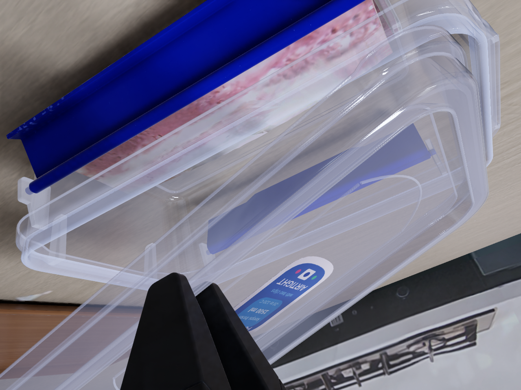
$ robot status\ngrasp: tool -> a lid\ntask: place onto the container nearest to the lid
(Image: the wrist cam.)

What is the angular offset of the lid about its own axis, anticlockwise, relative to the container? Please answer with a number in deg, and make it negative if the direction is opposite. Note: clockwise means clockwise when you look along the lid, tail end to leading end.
0
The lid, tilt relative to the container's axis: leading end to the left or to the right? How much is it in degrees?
left, 15°
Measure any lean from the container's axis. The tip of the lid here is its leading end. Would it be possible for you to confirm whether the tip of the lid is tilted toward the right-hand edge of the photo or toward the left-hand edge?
It is tilted toward the left-hand edge.
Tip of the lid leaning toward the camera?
No
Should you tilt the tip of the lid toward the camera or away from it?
toward
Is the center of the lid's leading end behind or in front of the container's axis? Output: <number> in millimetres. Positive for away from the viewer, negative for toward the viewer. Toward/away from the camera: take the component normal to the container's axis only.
-6.2
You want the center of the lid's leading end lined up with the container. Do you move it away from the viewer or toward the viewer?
away
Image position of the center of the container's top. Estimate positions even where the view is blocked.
(273, 212)
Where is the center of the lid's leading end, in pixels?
(259, 277)
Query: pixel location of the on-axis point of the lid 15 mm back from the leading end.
(276, 306)
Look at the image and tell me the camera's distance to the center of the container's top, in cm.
21.0 cm
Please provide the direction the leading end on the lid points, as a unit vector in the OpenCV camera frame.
[-0.47, -0.72, 0.51]
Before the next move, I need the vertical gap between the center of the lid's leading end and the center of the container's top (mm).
30.4 mm
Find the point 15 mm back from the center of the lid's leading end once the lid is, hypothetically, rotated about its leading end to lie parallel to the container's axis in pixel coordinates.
(268, 311)
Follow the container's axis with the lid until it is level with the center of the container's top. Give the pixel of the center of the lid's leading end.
(243, 215)
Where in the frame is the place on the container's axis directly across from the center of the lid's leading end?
(291, 272)
